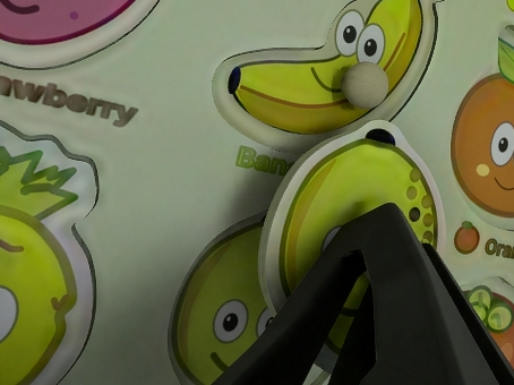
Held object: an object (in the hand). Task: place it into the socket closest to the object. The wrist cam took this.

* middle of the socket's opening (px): (268, 315)
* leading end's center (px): (355, 244)
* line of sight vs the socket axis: 29 degrees
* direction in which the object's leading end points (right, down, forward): [-0.55, 0.02, 0.84]
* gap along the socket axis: 22 mm
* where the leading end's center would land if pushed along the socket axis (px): (314, 225)

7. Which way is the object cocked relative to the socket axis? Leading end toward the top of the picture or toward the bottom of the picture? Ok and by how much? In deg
4 degrees down

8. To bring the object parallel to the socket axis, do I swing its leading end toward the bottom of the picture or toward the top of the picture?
up

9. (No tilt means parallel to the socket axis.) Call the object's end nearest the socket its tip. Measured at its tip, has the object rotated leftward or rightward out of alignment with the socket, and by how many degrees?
Leftward, 4°

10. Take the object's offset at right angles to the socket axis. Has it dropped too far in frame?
No

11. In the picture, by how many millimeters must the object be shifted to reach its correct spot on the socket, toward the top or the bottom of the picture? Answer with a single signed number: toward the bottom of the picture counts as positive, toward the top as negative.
+22 mm
